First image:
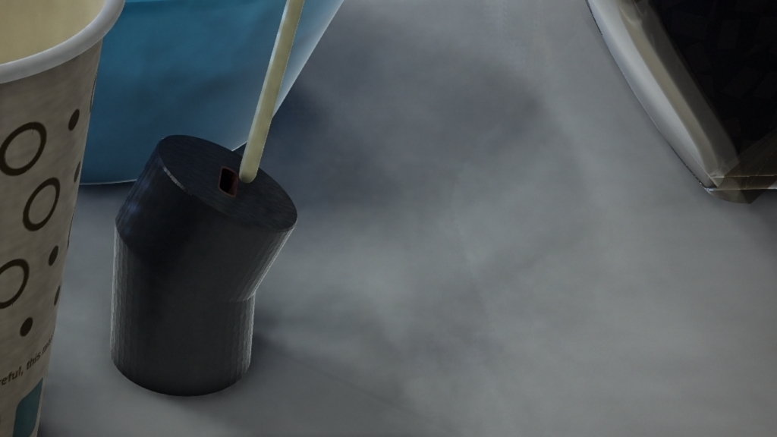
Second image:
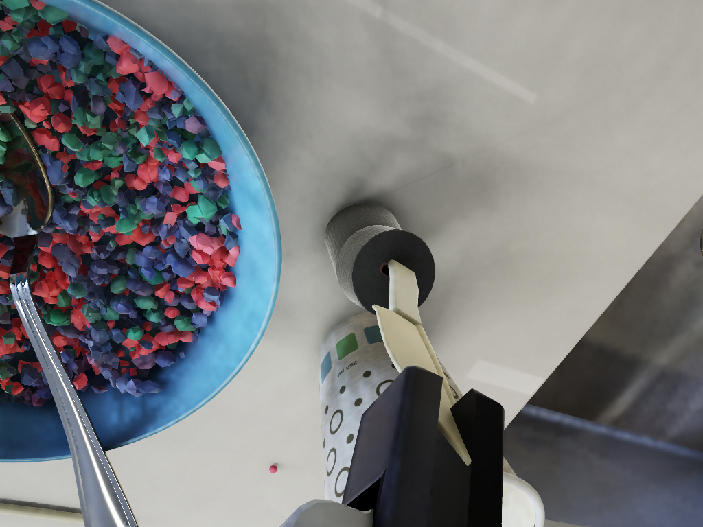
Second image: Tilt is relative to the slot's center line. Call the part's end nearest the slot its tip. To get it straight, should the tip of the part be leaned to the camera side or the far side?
Lean it 19° to the camera side.
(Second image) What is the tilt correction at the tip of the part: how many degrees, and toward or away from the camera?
19° toward the camera
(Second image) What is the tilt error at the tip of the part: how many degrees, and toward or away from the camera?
19° away from the camera
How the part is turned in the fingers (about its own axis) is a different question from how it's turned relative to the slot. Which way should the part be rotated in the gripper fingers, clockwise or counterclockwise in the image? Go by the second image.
Counterclockwise
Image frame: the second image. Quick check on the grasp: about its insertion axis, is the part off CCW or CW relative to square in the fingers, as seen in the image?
CW
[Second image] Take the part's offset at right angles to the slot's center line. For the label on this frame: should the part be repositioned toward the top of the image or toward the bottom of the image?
Bottom
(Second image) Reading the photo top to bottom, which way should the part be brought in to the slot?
Toward the bottom
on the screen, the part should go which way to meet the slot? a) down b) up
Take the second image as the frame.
a
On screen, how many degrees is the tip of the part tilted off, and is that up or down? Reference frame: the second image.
10°, up
